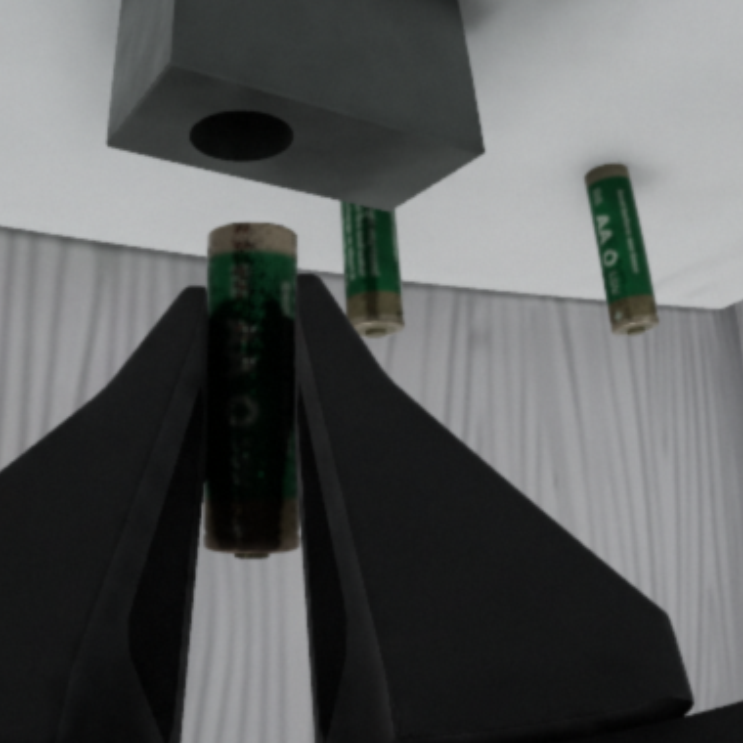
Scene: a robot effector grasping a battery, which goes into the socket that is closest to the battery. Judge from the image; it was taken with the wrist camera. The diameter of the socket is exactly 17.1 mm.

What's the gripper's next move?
Tilt the battery's rear end 6° toward the camera, pivoting on its leading end. Shift the battery 0.2 cm left and 0.2 cm toward the camera. Then guide it straight in.
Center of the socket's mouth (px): [241, 137]
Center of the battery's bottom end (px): [252, 231]
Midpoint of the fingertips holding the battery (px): [251, 313]
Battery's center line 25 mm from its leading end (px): [252, 390]
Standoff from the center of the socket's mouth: 1.6 cm
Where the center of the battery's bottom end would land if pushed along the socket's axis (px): [251, 143]
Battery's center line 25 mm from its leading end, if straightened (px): [253, 388]
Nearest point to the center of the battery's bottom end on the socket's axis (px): [241, 226]
